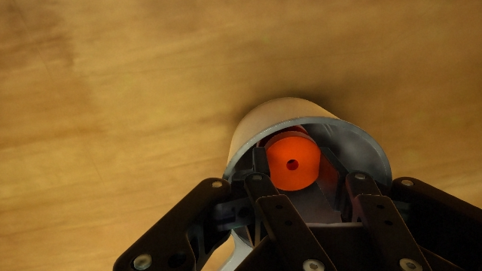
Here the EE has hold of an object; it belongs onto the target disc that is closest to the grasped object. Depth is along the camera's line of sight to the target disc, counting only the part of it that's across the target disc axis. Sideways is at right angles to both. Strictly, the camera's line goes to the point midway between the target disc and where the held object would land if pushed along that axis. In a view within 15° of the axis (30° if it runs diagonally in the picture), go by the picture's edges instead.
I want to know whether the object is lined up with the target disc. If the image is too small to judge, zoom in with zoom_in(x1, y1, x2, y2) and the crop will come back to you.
zoom_in(230, 90, 340, 200)
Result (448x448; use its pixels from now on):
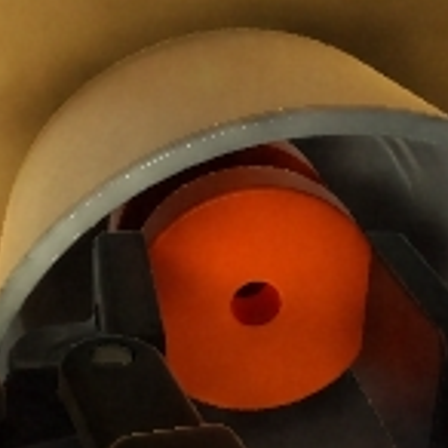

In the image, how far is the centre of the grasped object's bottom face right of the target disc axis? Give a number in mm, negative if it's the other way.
0.9

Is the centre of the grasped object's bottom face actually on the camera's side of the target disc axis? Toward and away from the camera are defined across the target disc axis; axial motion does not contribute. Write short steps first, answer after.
Leading end at [245, 275], target disc at [228, 251]
Gap along the axis ≈ 5.5 mm
Pushed straight on, it lands at [238, 259]
Its miss has a component of 11.3 px away from the camera
Scale that way ≈ 5.54 px/mm
Offset = 11.3 / 5.54 = 2.0 mm
Final answer: No

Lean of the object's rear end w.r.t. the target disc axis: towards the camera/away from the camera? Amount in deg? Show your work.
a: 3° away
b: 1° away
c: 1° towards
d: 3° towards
Leading end at [245, 275]
10 mm back along its center line: [256, 304]
If it were straight, that would be at [258, 306]
The difference has a component of 3.2 px towards the camera
At about 5.89 px/mm, that's 3.2 / 5.89 = 0.5 mm
Its rear end leans asin(0.5 / 10) = 3° that way, so its leading end points away from the camera
Final answer: d
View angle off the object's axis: 27°
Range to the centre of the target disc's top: 17.9 cm
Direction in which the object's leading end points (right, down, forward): [0.00, -0.35, 0.94]
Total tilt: 3°
